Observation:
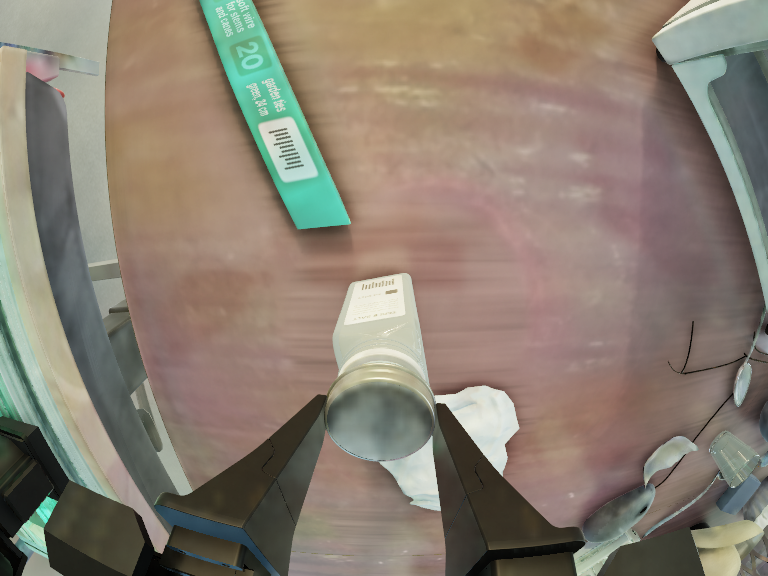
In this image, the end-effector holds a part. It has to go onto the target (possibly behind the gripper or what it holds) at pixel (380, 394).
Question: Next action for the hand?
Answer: It's lined up and straight, so guide it straight on.
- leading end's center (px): (380, 407)
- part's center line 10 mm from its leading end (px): (379, 423)
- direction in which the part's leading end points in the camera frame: [0.04, -0.33, 0.94]
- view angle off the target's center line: 34.7 degrees
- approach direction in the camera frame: [0.01, -0.32, 0.95]
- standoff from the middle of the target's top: 10 mm
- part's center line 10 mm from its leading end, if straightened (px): (380, 423)
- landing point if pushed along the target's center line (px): (381, 394)
